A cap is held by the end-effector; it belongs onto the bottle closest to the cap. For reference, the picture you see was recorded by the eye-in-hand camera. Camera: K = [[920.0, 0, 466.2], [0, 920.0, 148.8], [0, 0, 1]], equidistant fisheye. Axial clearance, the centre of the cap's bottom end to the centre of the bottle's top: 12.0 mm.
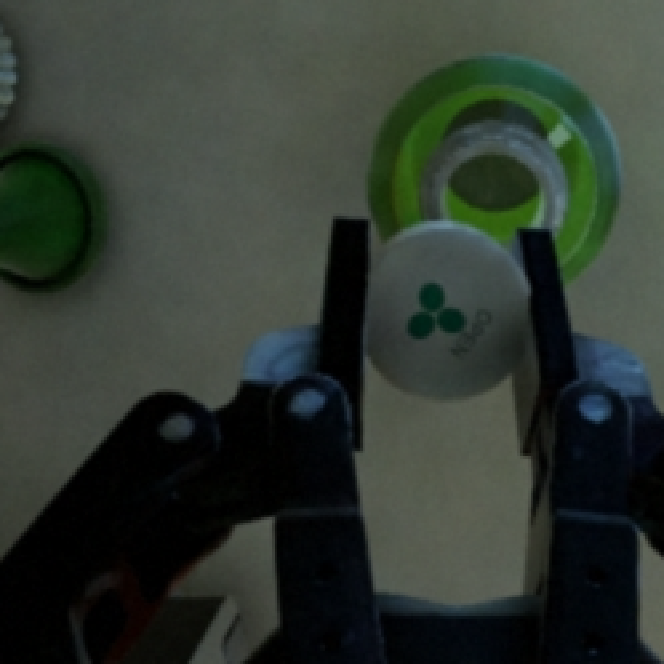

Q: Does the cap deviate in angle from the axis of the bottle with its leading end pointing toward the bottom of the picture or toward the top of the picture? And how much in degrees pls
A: 2.2 deg down
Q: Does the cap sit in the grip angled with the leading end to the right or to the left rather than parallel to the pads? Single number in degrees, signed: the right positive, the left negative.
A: -0.2
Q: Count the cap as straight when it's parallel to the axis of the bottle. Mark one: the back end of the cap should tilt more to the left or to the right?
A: left
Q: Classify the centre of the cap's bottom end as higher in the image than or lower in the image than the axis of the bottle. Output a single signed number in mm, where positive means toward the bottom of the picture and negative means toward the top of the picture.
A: 16.5
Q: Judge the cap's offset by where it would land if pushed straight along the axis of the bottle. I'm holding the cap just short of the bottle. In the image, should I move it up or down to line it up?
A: up
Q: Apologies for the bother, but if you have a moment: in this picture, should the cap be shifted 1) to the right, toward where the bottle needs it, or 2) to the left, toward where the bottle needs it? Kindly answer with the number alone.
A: 1
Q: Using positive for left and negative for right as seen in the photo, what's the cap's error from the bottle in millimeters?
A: +9.4 mm
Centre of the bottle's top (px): (492, 205)
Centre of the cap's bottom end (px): (440, 301)
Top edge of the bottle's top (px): (492, 141)
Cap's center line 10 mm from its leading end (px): (444, 310)
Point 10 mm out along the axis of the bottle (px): (492, 211)
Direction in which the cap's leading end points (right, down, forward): [-0.09, 0.00, 1.00]
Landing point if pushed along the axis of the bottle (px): (444, 288)
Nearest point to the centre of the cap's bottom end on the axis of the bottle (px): (492, 212)
